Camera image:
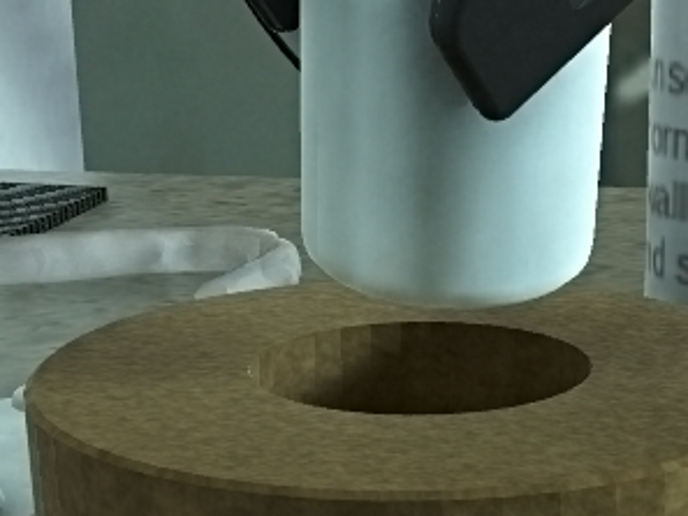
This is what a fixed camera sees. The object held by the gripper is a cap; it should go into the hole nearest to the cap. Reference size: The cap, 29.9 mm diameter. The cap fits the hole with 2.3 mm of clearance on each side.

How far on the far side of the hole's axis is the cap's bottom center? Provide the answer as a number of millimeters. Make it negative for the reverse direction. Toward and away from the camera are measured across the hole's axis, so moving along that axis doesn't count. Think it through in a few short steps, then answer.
Bottom at (447, 255), hole at (421, 364)
Gap along the axis ≈ 9.3 mm
Pushed straight in, it lands at (448, 342)
Its miss has a component of 22.0 px away from the camera
Scale that way ≈ 2.58 px/mm
Offset = 22.0 / 2.58 = 8.5 mm
Answer: 8.5
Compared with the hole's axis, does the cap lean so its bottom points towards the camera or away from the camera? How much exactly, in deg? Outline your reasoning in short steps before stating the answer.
If it were straight, the cap would be seen about 78° from end-on
It's seen about 67° from end-on
Its tail end leans 78 - 67 = 11° towards the camera, so its bottom points away from the camera
Answer: 11° away
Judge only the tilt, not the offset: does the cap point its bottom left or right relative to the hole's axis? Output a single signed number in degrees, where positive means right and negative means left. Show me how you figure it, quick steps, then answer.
Bottom at (447, 255)
10 mm back along its center line: (450, 163)
If it were straight, that would be at (445, 159)
The difference has a component of 4.4 px right
At about 9.87 px/mm, that's 4.4 / 9.87 = 0.4 mm
Its tail end leans asin(0.4 / 10) = 2° that way, so its bottom points left
Answer: -2
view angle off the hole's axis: 74°
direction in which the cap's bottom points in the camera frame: [-0.07, 0.86, 0.51]
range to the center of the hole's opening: 19.0 cm
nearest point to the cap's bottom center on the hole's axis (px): (420, 274)
